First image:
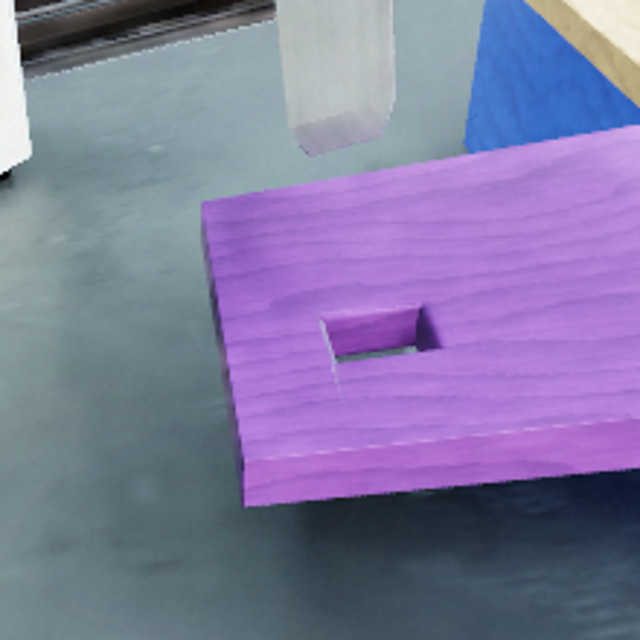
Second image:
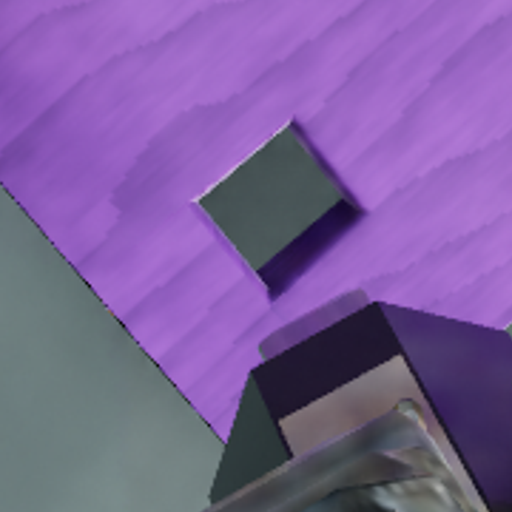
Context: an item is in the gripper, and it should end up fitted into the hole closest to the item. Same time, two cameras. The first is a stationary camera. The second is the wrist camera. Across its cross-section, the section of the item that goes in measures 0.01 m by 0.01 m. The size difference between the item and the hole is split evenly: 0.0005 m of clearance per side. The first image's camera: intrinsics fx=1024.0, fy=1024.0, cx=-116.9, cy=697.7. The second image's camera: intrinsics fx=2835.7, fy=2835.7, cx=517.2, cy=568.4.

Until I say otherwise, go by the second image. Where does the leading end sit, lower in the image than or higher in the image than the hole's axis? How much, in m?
Lower, 0.0048 m
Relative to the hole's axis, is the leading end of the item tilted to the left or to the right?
Right
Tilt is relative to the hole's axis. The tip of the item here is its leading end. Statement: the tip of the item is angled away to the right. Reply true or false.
true
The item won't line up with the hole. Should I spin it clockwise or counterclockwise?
Spin it 8° counterclockwise.
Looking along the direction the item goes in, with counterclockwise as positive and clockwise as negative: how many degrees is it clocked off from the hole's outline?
-8°
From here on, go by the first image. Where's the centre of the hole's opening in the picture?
[379, 330]
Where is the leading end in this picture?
[344, 135]
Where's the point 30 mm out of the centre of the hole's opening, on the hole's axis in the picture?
[410, 55]
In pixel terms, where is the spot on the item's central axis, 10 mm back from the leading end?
[336, 33]
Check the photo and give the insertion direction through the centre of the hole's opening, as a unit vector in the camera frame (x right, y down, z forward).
[0.23, 0.69, 0.69]
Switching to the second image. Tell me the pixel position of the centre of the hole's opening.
[282, 209]
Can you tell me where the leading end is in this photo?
[326, 344]
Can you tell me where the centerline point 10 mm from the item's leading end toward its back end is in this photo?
[350, 392]
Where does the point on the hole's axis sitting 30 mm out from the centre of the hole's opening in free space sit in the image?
[394, 306]
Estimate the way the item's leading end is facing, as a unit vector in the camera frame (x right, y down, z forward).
[-0.25, -0.46, 0.85]
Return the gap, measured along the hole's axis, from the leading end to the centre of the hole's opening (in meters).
0.0240 m
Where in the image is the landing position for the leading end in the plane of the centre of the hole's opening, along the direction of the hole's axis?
[242, 264]
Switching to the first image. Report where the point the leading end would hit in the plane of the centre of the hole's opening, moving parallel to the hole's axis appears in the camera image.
[328, 343]
